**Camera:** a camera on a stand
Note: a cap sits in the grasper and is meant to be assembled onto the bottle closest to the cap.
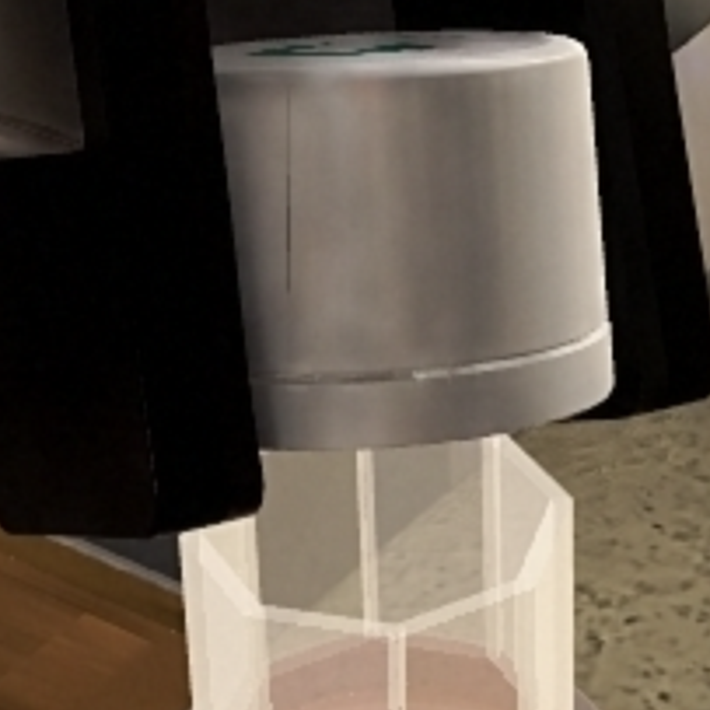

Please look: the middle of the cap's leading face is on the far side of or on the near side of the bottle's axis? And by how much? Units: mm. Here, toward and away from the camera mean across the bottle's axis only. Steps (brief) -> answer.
Leading end at [372, 399], bottle at [376, 515]
Gap along the axis ≈ 9.4 mm
Pushed straight on, it lands at [375, 517]
Its miss has a component of 2.0 px to the near side
Scale that way ≈ 8.85 px/mm
Offset = 2.0 / 8.85 = 0.2 mm
=> near side, 0.2 mm
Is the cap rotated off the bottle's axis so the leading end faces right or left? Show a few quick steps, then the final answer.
Leading end at [372, 399]
20 mm back along its center line: [354, 95]
If it were straight, that would be at [365, 130]
The difference has a component of 9.9 px left
At about 15.86 px/mm, that's 9.9 / 15.86 = 0.6 mm
Its rear end leans asin(0.6 / 20) = 2° that way, so its leading end points right
=> right
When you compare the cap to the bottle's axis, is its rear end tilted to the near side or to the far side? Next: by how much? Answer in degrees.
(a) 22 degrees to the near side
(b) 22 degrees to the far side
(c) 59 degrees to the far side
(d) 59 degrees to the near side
b
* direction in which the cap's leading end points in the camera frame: [0.05, 0.99, 0.10]
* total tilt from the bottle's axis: 22 degrees
